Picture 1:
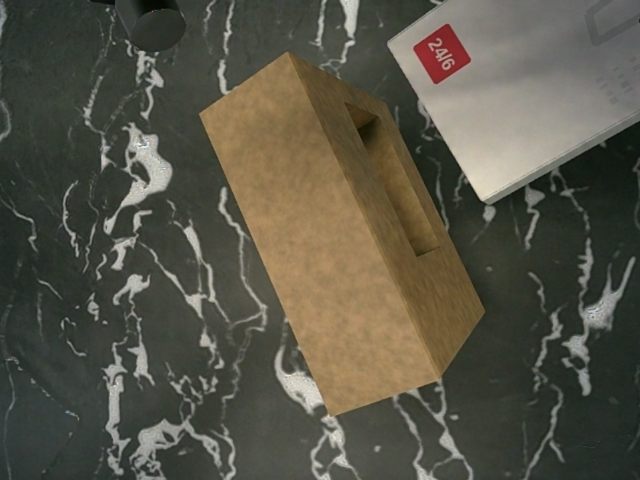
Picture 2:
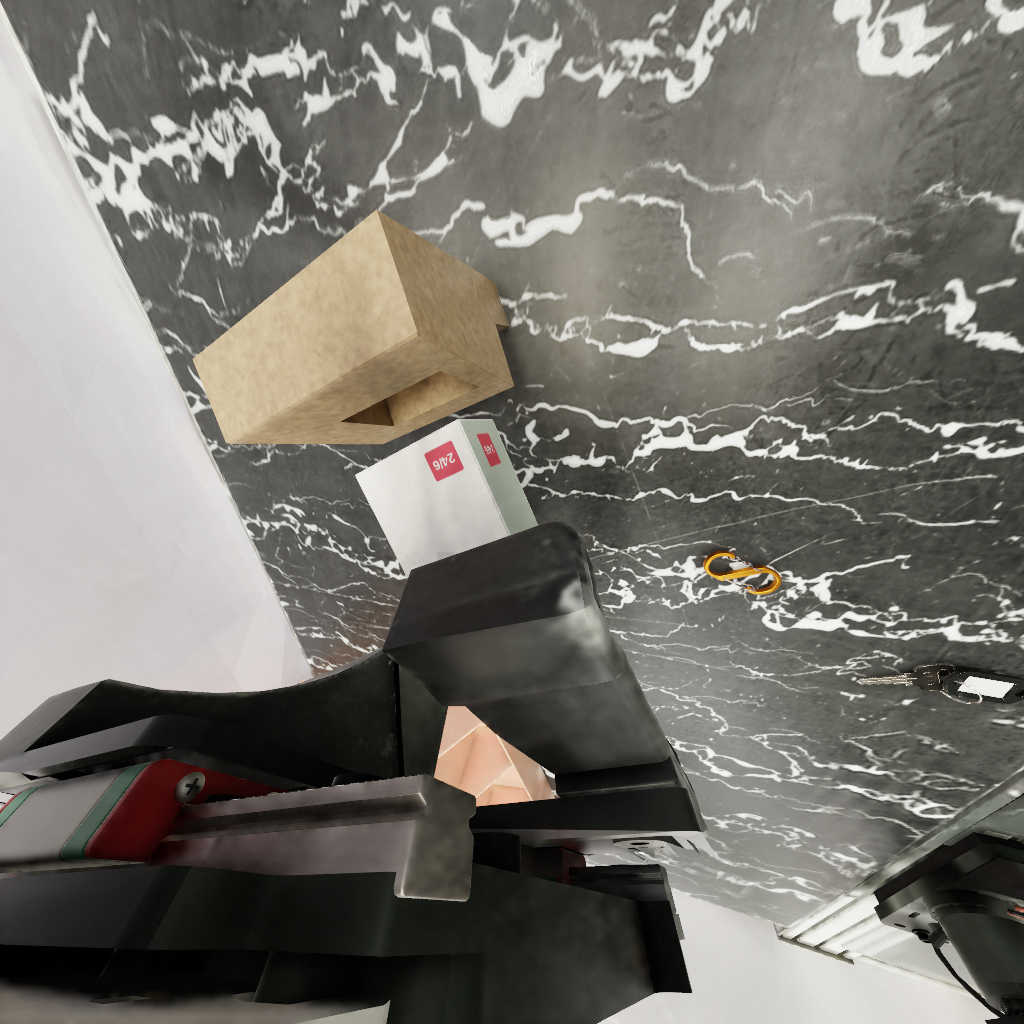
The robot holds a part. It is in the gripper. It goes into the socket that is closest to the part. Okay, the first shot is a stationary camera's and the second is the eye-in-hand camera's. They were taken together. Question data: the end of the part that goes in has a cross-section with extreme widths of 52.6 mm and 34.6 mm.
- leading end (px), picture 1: (440, 130)
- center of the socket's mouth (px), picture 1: (395, 179)
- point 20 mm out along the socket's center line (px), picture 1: (450, 150)
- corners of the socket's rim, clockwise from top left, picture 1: (343, 100), (378, 116), (441, 247), (416, 257)
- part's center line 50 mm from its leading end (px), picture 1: (601, 28)
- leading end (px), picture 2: (426, 445)
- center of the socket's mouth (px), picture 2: (413, 403)
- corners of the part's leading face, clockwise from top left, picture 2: (353, 475), (458, 418), (492, 418), (404, 464)
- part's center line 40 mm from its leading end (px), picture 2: (466, 529)
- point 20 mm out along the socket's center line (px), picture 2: (427, 446)
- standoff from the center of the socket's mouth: 21.4 mm
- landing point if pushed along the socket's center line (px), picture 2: (409, 396)
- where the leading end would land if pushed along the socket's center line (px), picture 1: (380, 163)
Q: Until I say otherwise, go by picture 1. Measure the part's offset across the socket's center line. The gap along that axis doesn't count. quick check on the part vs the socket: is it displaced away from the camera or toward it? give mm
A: toward the camera, 8.2 mm
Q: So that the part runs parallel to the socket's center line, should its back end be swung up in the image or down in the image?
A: down
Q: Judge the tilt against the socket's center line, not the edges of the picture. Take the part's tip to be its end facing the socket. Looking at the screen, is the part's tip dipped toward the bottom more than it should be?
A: Yes
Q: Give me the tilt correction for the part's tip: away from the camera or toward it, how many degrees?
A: Away from the camera, 5.5°
